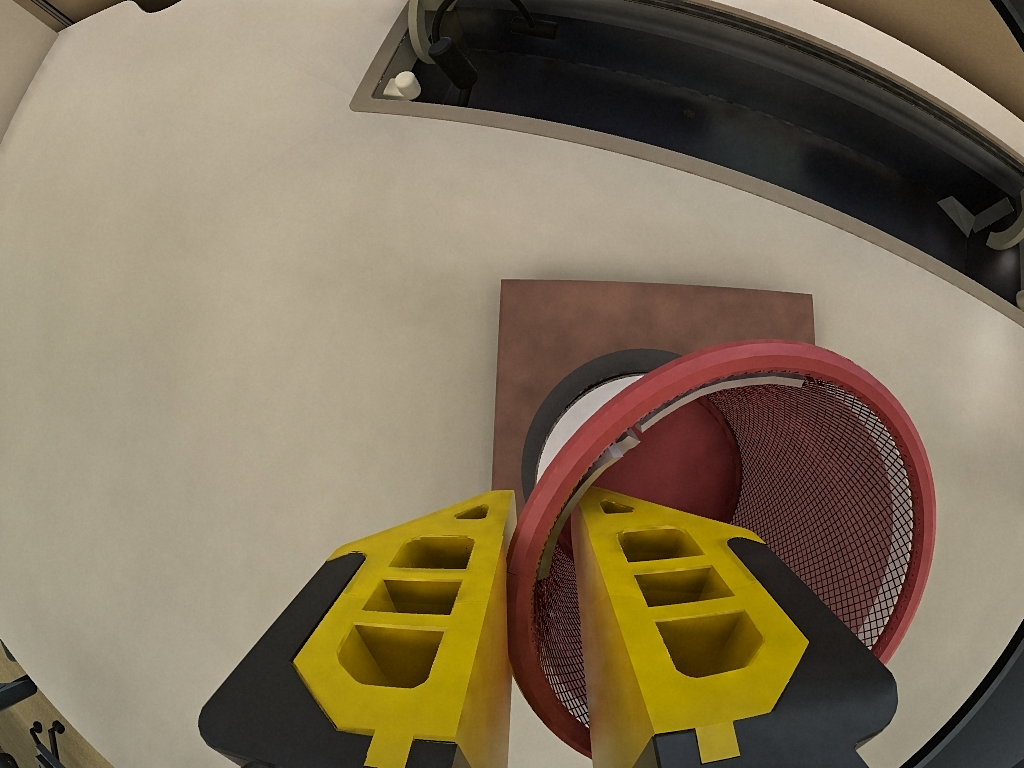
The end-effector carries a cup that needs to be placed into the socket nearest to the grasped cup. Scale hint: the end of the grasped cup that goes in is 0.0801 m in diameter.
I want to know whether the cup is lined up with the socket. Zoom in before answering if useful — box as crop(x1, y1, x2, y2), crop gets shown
crop(390, 280, 820, 710)
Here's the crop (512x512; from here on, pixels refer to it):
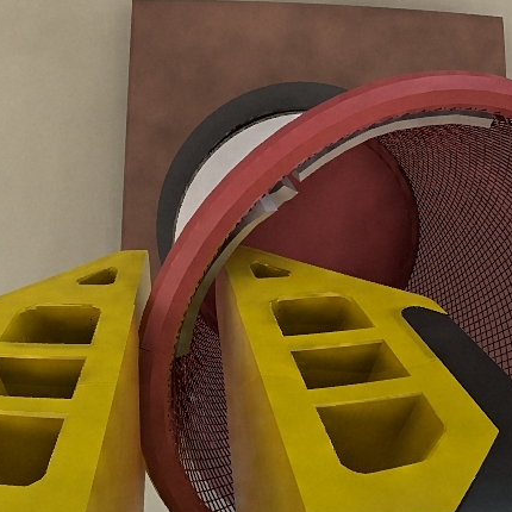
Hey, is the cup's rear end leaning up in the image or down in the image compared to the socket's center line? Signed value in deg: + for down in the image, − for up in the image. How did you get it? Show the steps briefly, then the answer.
Leading end at (301, 241)
30 mm back along its center line: (327, 267)
If it were straight, that would be at (317, 256)
The difference has a component of 11.5 px down in the image
At about 3.81 px/mm, that's 11.5 / 3.81 = 3.0 mm
Its rear end leans asin(3.0 / 30) = 6° that way, so its leading end points up in the image
=> 6
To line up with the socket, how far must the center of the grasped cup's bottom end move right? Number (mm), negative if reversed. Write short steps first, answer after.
Leading end at (301, 241), socket at (301, 227)
Gap along the axis ≈ 14.8 mm
Pushed straight in, it lands at (295, 235)
Its miss has a component of 5.6 px left
Scale that way ≈ 2.94 px/mm
Offset = 5.6 / 2.94 = 1.9 mm
=> 1.9
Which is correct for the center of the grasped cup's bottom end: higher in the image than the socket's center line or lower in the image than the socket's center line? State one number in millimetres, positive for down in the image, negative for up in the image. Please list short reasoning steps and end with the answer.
Leading end at (301, 241), socket at (301, 227)
Gap along the axis ≈ 14.8 mm
Pushed straight in, it lands at (295, 235)
Its miss has a component of 8.5 px down in the image
Scale that way ≈ 2.97 px/mm
Offset = 8.5 / 2.97 = 2.9 mm
=> 2.9
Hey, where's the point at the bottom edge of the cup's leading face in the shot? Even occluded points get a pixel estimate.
(294, 359)
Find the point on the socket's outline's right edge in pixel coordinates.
(415, 223)
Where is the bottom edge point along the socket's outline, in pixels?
(298, 343)
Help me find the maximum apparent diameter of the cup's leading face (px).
255
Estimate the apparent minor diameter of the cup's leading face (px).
237
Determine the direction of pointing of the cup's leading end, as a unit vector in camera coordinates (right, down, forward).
[0.04, -0.03, 1.00]
